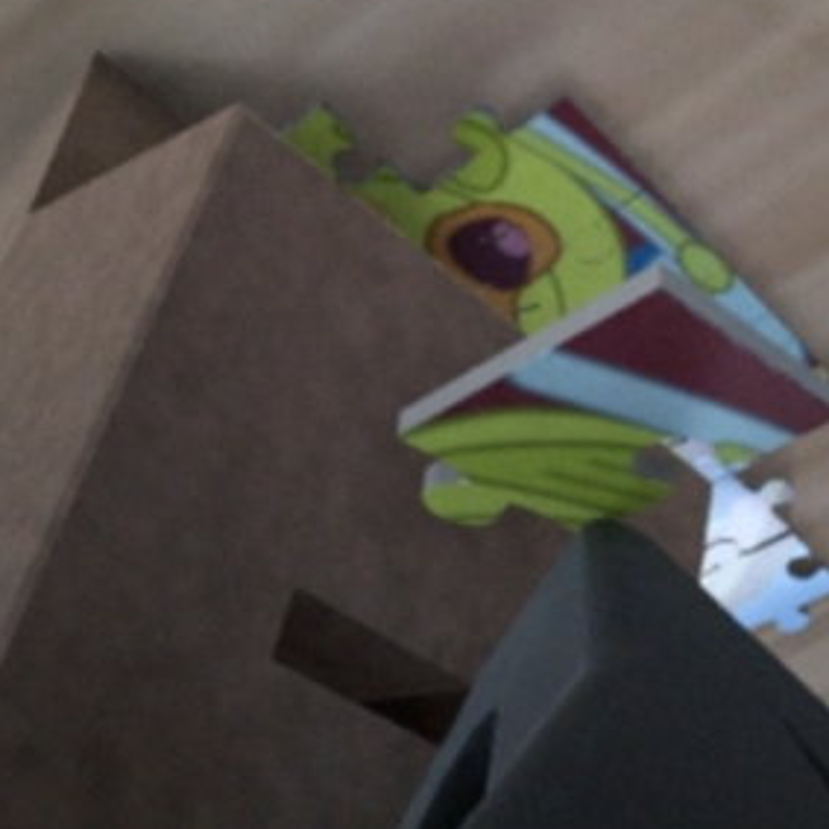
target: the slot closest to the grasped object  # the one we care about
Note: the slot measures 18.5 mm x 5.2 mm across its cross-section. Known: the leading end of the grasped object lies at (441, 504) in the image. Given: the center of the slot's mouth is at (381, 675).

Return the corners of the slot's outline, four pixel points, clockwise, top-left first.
(294, 585), (477, 688), (461, 758), (270, 659)
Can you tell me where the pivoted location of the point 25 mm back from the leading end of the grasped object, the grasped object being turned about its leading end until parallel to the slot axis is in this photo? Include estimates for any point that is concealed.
(780, 425)
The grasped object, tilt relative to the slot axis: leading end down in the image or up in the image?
Down
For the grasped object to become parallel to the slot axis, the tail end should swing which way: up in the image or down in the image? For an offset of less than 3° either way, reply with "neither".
Down
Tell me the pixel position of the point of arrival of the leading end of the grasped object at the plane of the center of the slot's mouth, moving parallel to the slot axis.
(292, 538)
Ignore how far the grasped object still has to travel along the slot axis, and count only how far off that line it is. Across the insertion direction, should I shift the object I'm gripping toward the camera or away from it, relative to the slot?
I should shift it away from the camera.
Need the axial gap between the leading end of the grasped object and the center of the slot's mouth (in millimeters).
14.5 mm
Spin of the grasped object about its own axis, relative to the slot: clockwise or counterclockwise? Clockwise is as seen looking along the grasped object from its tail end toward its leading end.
Counterclockwise
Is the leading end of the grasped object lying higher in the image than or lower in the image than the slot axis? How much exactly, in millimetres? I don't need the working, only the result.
Higher, 10.1 mm
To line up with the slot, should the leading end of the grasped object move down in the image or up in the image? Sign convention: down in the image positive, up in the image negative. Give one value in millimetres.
10.1
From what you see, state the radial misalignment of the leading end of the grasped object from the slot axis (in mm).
11.9 mm
